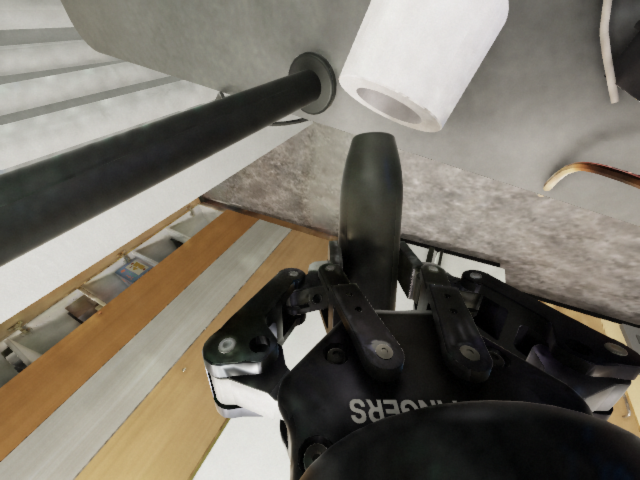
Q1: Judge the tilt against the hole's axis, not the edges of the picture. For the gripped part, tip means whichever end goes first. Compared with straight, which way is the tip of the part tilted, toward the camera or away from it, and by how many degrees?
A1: Away from the camera, 9°

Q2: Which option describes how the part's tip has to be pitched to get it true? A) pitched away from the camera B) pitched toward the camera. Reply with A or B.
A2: B

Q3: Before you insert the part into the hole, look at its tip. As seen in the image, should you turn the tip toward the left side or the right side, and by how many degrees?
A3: The right side, 26 degrees
